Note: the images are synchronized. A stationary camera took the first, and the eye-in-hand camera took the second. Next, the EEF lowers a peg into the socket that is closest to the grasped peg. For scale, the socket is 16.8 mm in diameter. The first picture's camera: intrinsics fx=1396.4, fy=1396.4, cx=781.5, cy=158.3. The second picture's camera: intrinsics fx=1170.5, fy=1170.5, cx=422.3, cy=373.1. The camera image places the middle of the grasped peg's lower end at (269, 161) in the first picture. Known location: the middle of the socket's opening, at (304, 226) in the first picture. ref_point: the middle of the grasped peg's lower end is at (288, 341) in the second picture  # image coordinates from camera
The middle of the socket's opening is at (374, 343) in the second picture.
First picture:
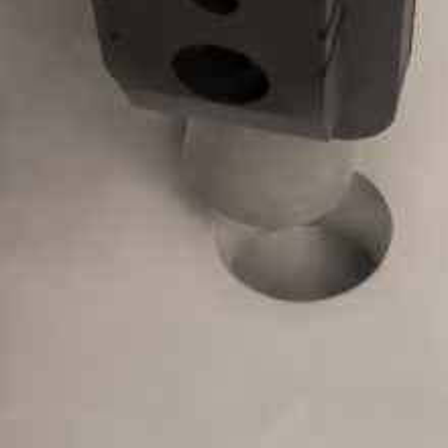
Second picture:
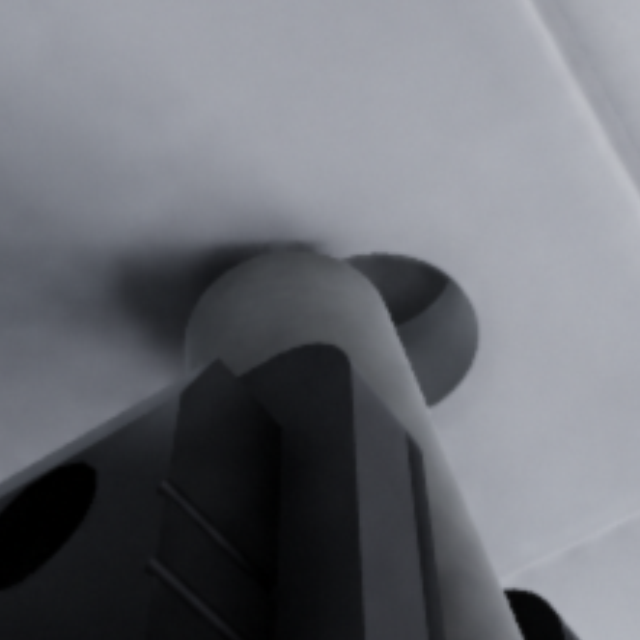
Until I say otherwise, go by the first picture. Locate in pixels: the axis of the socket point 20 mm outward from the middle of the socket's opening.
(304, 108)
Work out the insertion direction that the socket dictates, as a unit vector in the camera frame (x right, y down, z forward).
[-0.27, 0.56, 0.78]
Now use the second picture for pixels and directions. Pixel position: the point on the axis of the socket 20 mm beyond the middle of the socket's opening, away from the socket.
(395, 514)
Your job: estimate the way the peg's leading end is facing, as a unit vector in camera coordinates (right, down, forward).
[-0.22, -0.52, 0.83]
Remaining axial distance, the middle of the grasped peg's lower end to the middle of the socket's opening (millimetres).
2 mm
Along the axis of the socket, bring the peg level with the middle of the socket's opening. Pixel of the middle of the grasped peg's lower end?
(288, 325)
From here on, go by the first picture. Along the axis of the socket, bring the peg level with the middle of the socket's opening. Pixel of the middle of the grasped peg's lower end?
(269, 173)
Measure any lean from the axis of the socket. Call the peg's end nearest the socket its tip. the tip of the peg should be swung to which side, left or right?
right
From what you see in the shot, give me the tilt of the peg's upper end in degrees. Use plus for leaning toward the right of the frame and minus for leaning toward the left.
8.6°
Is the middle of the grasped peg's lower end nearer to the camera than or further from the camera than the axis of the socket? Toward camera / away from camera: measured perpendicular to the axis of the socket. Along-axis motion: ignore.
further
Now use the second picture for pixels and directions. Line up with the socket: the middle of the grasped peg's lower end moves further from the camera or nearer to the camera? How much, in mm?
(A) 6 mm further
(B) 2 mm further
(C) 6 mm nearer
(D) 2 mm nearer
B
